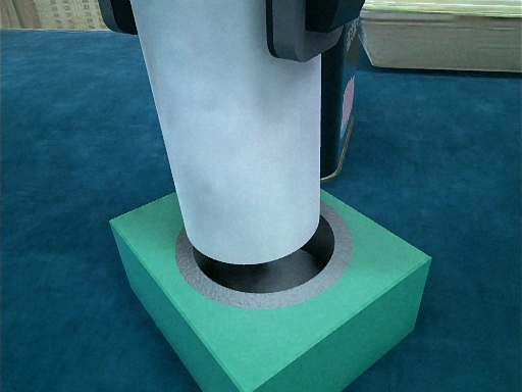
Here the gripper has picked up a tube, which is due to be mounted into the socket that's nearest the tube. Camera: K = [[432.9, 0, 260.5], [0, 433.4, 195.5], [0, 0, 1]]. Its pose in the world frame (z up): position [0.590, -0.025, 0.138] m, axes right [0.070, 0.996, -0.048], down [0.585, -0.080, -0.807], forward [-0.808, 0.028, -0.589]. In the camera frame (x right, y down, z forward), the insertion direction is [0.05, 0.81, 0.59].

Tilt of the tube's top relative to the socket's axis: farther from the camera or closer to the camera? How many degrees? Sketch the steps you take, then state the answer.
Bottom at [252, 215]
50 mm back along its center line: [236, 77]
If it were straight, that would be at [241, 75]
The difference has a component of 1.6 px closer to the camera
At about 1.31 px/mm, that's 1.6 / 1.31 = 1.2 mm
Its top leans asin(1.2 / 50) = 1° that way, so its bottom points farther from the camera
=> 1 degree closer
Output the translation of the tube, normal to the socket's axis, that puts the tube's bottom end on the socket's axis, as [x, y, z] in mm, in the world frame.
[5.6, 3.2, 0.0]
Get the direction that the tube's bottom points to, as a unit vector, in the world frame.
[-0.02, 0.03, -1.00]
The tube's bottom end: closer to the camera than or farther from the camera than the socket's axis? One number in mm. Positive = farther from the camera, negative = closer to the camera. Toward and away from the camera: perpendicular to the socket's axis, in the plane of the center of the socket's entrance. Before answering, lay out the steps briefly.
Bottom at [252, 215], socket at [263, 239]
Gap along the axis ≈ 6.4 mm
Pushed straight in, it lands at [253, 229]
Its miss has a component of 10.5 px farther from the camera
Scale that way ≈ 1.88 px/mm
Offset = 10.5 / 1.88 = 5.6 mm
=> 5.6
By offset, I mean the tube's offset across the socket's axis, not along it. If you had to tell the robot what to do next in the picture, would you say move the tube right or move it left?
I'd say move it right.
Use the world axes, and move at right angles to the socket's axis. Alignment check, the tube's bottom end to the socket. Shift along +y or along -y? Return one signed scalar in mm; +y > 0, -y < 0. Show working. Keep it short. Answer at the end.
Move right ≈ 3.3 mm, along [0.02, 1.00, 0.00]
Move farther from the camera ≈ -5.6 mm, along [-1.00, 0.02, 0.00]
y: 3.3 × 1.0 + -5.6 × 0.02 = 3.2 mm
=> 3.2
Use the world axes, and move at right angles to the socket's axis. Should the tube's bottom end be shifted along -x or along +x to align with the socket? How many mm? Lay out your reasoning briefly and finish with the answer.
Move right ≈ 3.3 mm, along [0.02, 1.00, 0.00]
Move farther from the camera ≈ -5.6 mm, along [-1.00, 0.02, 0.00]
x: 3.3 × 0.02 + -5.6 × -1.0 = 5.7 mm
=> 5.7 mm +x
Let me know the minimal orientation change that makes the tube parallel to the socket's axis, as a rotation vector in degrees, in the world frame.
[-2, -1, 0]
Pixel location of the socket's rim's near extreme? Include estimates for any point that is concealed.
[268, 293]
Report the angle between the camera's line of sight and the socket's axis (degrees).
48
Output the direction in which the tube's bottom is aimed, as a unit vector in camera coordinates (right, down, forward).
[0.07, 0.79, 0.61]
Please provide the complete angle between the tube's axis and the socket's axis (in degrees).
2
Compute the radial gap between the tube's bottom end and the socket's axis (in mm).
6.5
